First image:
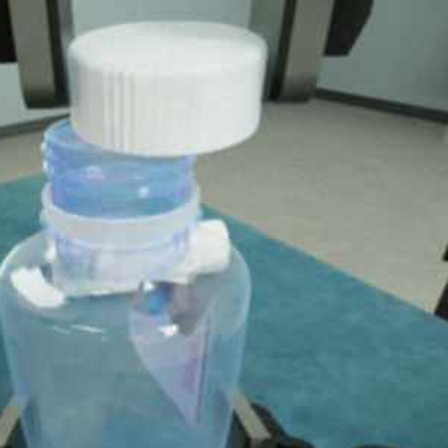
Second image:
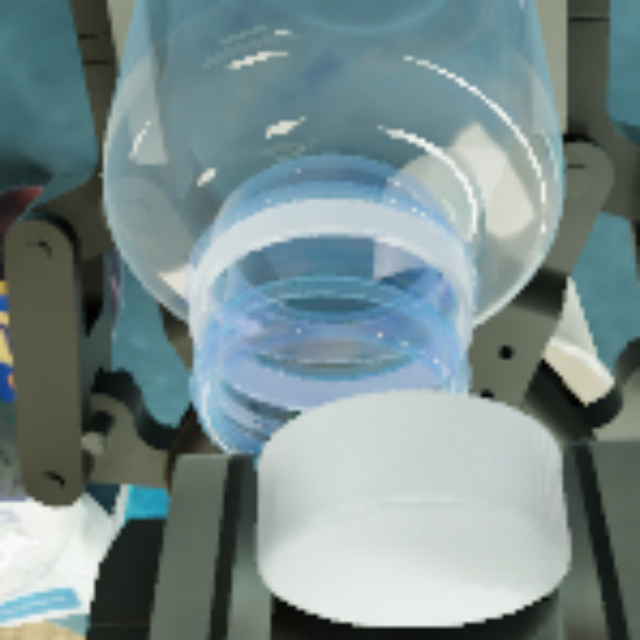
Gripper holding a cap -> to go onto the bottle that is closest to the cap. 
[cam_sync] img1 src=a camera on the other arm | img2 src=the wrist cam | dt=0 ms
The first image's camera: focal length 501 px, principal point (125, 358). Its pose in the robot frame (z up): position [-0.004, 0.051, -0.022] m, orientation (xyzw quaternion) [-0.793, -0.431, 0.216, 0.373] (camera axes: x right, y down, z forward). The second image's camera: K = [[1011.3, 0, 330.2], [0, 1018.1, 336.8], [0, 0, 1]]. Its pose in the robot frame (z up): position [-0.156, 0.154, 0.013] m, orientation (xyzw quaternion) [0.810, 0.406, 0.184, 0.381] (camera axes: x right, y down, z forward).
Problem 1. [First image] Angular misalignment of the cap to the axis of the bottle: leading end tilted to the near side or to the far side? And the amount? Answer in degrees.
far side, 5°
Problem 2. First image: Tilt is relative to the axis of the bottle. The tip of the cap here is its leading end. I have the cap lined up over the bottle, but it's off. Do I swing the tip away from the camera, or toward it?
Toward the camera.
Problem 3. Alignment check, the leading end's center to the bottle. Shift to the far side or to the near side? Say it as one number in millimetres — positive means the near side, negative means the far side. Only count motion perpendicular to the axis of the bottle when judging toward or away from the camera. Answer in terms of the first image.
-6
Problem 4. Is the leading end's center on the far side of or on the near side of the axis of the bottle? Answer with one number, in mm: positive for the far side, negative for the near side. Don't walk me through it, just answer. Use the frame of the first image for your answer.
-6
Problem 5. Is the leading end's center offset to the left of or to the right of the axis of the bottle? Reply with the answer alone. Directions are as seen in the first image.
right
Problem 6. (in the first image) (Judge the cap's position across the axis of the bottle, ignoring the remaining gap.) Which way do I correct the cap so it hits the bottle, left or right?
left
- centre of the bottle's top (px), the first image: (119, 128)
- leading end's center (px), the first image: (163, 120)
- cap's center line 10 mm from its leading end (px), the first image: (165, 53)
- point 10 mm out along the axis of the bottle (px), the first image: (117, 66)
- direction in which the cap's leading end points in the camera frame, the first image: [0.03, 0.72, 0.69]
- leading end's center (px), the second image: (408, 469)
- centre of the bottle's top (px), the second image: (330, 414)
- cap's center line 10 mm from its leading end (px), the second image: (411, 558)
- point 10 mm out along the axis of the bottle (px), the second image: (328, 499)
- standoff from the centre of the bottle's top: 3 mm
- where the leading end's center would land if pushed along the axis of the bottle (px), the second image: (407, 446)
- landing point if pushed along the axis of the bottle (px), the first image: (163, 137)
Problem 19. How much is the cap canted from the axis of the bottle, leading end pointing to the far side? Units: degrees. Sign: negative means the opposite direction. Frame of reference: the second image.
-5
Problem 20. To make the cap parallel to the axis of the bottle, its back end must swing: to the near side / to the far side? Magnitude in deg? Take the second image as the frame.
near side, 5°
